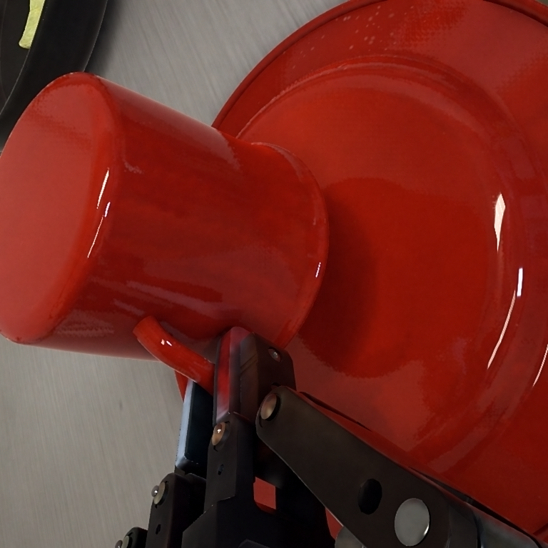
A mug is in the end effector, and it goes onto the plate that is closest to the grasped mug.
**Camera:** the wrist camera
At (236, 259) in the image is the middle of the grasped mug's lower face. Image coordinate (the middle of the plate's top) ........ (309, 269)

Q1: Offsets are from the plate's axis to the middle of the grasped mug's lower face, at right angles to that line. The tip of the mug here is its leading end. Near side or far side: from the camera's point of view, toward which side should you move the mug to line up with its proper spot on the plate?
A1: Near side

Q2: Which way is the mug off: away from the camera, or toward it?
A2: away

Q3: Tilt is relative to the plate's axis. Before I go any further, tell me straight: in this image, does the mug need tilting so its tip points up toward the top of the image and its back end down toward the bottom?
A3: Yes
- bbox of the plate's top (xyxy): [204, 106, 468, 440]
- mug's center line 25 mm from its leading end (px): (186, 245)
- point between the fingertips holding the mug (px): (239, 363)
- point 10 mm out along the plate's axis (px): (293, 267)
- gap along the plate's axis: 36 mm
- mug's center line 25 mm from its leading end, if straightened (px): (185, 251)
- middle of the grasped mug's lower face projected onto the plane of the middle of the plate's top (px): (298, 268)
